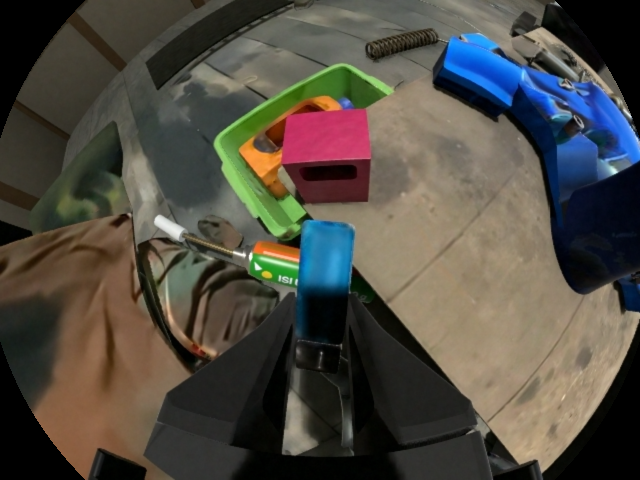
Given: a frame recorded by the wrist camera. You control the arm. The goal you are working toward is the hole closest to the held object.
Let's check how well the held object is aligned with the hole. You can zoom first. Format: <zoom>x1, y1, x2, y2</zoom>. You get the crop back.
<zoom>180, 90, 570, 480</zoom>
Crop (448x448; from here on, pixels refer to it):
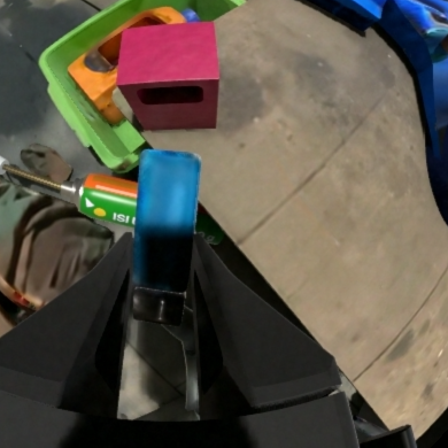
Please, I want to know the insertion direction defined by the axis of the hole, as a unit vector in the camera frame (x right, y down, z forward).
[0.03, -0.98, 0.21]
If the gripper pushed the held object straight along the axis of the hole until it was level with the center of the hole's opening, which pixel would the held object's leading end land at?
[172, 91]
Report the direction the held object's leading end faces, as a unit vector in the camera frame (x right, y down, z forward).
[0.09, -1.00, -0.01]
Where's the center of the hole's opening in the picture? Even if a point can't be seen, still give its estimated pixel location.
[170, 95]
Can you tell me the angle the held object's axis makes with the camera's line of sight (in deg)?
86°
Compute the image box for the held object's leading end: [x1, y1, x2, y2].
[140, 148, 201, 154]
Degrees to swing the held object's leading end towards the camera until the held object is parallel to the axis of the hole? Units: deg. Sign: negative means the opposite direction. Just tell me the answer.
-13
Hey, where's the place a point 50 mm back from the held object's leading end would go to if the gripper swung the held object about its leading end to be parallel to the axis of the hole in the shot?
[169, 274]
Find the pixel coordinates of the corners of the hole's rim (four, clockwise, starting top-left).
[134, 89], [203, 85], [203, 102], [142, 105]
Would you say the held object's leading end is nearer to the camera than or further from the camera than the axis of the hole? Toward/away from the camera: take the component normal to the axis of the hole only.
nearer
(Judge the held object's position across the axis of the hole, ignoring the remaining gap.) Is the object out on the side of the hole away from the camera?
No
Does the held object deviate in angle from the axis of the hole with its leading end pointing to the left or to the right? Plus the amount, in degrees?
right, 4°
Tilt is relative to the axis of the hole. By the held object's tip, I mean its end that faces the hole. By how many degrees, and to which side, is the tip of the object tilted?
4° to the right
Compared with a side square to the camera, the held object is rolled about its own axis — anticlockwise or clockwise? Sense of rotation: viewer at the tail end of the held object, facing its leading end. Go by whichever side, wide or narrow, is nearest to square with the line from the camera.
anticlockwise
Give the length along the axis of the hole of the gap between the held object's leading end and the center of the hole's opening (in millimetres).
28 mm
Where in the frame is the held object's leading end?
[171, 151]
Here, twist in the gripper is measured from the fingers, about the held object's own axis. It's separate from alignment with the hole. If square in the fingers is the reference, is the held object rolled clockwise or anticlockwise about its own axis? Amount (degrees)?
anticlockwise, 8°
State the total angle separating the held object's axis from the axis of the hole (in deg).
13°
